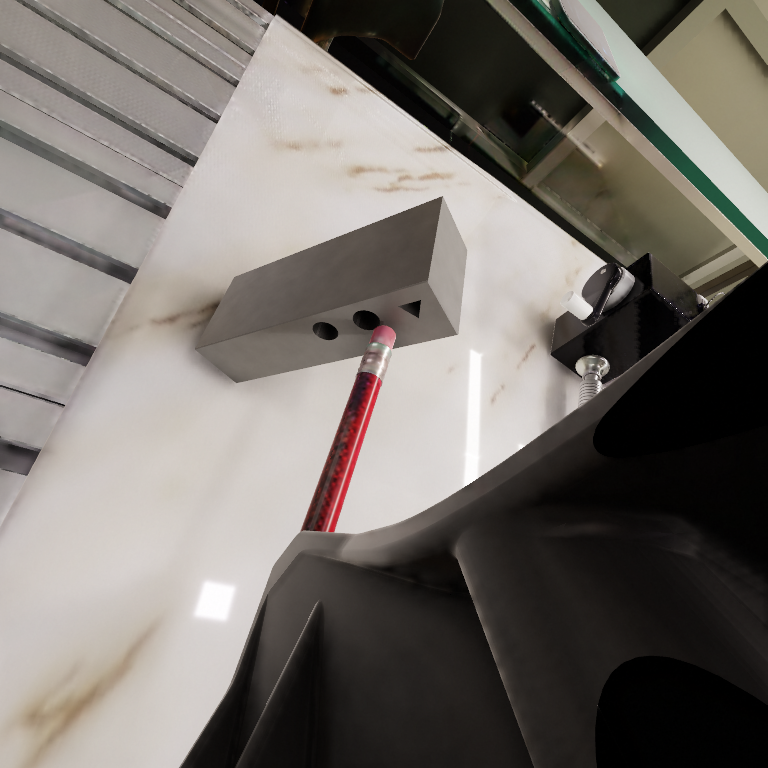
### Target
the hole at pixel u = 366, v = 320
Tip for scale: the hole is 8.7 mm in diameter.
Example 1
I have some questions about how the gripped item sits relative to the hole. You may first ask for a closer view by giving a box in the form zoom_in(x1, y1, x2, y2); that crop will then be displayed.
zoom_in(310, 260, 460, 410)
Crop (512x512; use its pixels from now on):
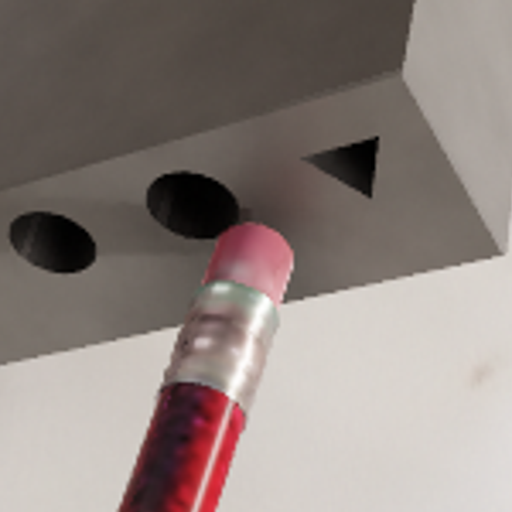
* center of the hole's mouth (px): (192, 206)
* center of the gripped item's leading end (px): (257, 245)
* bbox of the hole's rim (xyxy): [145, 171, 240, 239]
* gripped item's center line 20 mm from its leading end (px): (198, 417)
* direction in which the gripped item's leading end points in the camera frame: [0.25, -0.79, 0.57]
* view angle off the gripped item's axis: 49°
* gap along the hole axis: 2.3 mm
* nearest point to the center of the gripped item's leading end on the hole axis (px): (187, 224)
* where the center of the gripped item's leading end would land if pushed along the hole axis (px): (262, 227)
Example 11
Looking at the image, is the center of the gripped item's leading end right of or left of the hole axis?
right
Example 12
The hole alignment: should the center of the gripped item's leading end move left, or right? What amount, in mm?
left, 6.6 mm
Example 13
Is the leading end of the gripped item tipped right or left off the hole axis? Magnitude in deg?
right, 4°
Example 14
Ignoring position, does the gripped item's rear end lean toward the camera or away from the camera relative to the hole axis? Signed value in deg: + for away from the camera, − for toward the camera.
0
